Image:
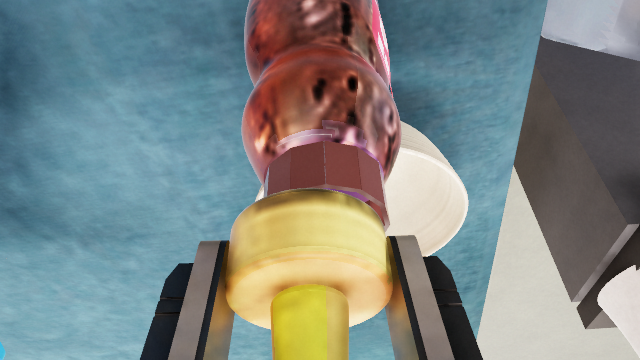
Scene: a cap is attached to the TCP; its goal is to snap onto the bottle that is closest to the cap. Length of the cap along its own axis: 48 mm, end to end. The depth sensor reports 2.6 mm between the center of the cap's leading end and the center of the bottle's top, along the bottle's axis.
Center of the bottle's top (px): (325, 226)
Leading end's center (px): (308, 234)
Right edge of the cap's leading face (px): (383, 231)
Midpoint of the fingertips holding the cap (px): (309, 277)
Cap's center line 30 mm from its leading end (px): (310, 344)
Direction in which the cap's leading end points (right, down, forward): [-0.04, -0.74, 0.67]
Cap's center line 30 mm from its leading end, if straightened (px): (309, 345)

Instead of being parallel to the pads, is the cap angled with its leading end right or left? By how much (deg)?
0 degrees

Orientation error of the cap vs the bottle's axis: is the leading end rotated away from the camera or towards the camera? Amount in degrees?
Away, 1 degree

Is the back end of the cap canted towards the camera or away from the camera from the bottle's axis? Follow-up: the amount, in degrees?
Towards, 1 degree
